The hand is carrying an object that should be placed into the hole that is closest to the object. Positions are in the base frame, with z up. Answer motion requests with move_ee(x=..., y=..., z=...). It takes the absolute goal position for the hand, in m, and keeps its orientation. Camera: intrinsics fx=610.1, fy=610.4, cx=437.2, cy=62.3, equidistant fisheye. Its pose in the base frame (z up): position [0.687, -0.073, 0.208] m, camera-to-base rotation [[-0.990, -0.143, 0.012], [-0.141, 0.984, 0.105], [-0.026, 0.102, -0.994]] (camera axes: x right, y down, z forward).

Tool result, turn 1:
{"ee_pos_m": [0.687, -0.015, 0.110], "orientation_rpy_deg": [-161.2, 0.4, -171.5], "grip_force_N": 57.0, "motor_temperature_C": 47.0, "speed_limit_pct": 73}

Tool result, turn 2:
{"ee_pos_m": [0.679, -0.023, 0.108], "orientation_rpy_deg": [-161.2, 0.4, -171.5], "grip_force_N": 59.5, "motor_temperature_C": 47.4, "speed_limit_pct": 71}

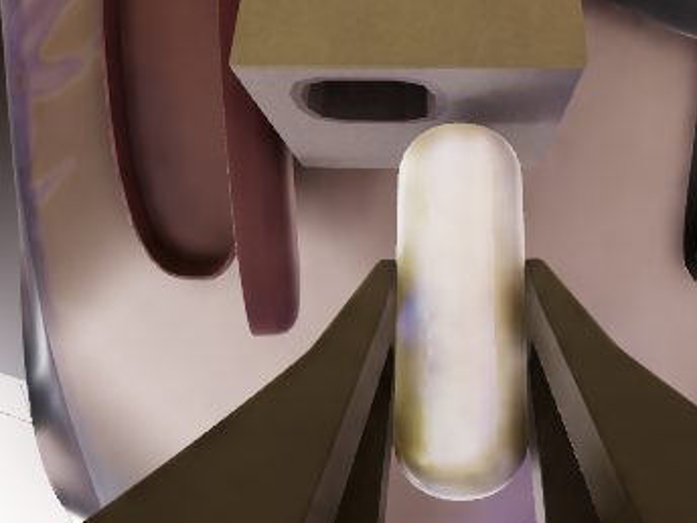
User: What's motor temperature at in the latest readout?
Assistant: 47.4 C
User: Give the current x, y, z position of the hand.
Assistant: [0.679, -0.023, 0.108]
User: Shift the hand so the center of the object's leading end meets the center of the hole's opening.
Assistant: move_ee(x=0.697, y=-0.026, z=0.112)
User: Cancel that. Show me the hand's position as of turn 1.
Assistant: [0.687, -0.015, 0.110]
